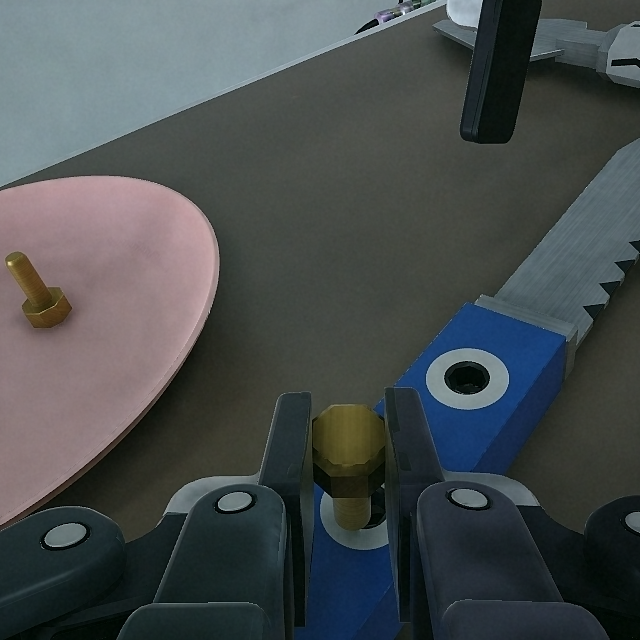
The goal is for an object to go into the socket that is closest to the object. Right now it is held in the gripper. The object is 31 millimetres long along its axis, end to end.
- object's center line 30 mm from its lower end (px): (348, 436)
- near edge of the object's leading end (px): (356, 533)
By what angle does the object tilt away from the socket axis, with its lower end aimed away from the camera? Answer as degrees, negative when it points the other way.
2.5
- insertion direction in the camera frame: [0.19, 0.72, 0.66]
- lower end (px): (352, 518)
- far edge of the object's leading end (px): (348, 502)
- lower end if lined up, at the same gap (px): (363, 498)
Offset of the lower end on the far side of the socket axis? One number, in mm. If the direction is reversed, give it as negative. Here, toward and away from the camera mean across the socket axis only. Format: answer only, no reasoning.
-3.7
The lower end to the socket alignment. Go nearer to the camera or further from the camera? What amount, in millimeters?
further, 3.7 mm
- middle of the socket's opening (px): (365, 505)
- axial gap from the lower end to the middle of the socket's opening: 2.6 mm
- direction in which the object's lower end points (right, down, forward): [0.06, 0.73, 0.69]
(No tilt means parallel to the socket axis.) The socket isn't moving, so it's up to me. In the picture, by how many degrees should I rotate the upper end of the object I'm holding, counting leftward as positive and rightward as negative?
7.4°
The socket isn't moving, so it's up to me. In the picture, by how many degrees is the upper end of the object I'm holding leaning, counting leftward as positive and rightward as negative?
-7.4°
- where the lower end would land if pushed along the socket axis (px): (354, 524)
